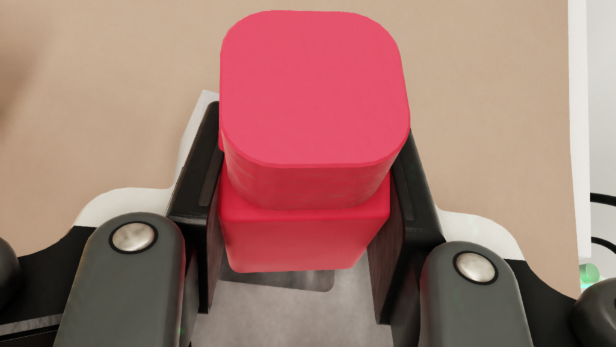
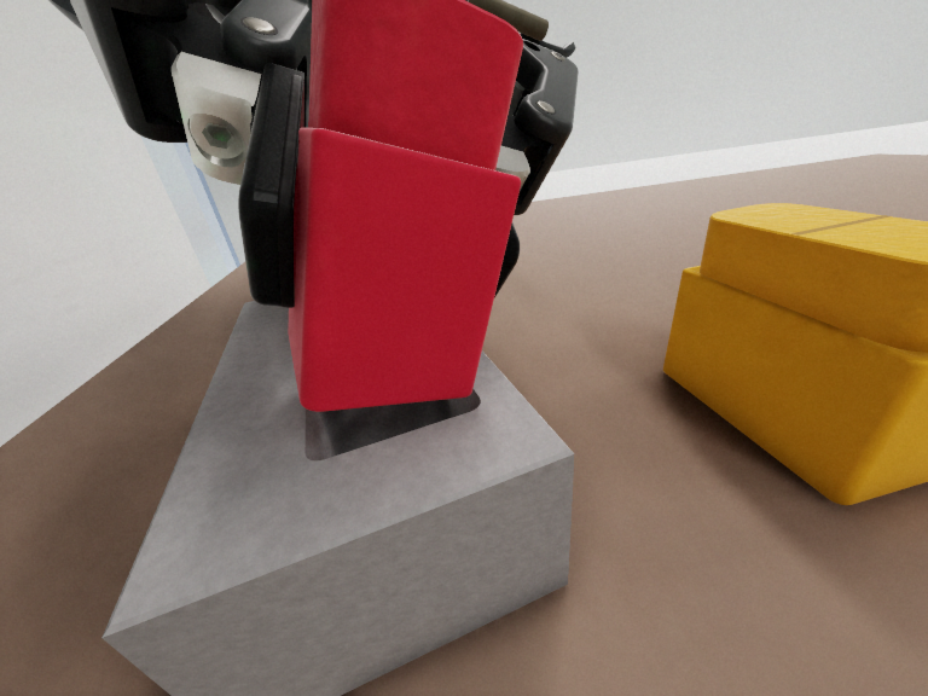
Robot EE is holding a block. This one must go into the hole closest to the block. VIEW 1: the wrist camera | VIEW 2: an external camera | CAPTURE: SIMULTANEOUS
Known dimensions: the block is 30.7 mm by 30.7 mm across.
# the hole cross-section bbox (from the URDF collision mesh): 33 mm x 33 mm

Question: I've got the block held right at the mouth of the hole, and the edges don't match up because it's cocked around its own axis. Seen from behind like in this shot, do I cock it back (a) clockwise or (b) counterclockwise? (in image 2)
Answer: a
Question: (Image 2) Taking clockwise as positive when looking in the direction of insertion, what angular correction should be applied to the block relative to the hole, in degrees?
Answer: 6°
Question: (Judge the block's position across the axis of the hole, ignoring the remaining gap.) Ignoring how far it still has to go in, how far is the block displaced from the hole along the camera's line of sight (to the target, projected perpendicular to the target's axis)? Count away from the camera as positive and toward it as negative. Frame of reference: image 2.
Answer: -2 mm
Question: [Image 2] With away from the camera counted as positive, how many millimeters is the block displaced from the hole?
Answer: -2 mm
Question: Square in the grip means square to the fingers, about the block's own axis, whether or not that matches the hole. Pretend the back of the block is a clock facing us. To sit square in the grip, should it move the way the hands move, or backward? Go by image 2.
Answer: It should move the way the hands move, 7°.
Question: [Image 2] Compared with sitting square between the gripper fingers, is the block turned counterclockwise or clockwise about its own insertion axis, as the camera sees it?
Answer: Counterclockwise
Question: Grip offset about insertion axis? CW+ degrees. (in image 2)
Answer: -7°
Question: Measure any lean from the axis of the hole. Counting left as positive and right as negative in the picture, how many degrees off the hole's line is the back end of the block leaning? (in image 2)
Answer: -18°
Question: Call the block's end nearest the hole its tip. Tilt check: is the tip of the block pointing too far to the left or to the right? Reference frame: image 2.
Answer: left
